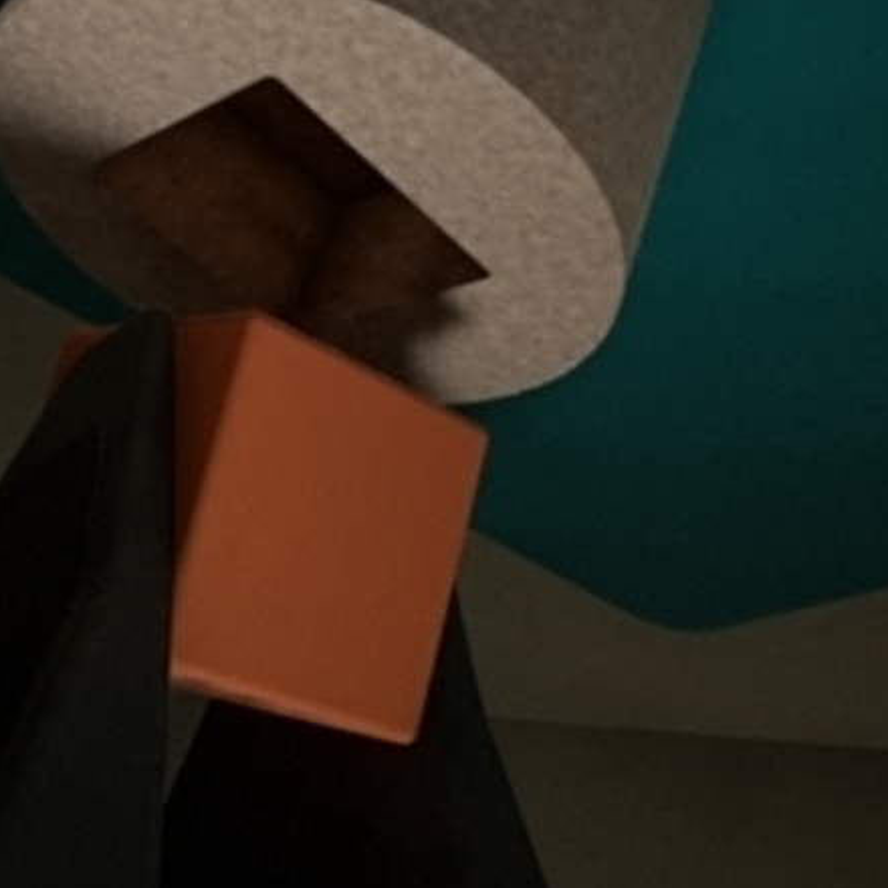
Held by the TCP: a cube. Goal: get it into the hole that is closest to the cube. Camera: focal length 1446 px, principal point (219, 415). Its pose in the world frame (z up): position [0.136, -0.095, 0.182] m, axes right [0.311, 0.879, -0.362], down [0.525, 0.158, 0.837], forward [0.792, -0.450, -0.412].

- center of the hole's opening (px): (281, 220)
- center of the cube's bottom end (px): (273, 377)
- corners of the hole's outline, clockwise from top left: (82, 168), (272, 72), (495, 276), (288, 333)
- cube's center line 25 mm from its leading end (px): (201, 635)
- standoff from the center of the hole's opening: 15.5 mm
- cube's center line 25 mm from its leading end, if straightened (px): (173, 614)
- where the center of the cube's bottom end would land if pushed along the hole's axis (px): (327, 247)
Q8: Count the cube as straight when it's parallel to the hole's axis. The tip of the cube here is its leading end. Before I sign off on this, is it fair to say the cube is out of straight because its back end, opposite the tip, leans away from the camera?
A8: Yes
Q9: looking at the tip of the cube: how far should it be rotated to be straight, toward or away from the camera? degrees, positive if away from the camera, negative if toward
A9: +12°
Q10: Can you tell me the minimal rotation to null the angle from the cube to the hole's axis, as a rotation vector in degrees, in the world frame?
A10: [1, -14, 0]
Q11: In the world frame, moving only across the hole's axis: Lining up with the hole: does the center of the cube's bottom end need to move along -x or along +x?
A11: -x
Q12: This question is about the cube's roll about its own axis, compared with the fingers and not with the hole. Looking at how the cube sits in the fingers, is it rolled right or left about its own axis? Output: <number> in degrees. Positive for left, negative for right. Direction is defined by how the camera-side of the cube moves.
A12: 0
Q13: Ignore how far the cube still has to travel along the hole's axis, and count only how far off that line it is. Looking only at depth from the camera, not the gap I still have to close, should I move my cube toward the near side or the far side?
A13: Toward the near side.
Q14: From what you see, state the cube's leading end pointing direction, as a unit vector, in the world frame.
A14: [-0.24, -0.01, -0.97]
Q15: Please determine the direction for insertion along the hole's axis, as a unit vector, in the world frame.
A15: [0.00, 0.00, -1.00]
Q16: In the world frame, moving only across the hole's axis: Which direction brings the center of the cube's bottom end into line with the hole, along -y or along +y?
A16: -y
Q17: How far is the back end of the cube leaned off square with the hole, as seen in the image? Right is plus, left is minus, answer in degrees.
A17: 7°
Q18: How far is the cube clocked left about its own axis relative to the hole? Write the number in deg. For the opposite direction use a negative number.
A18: -3
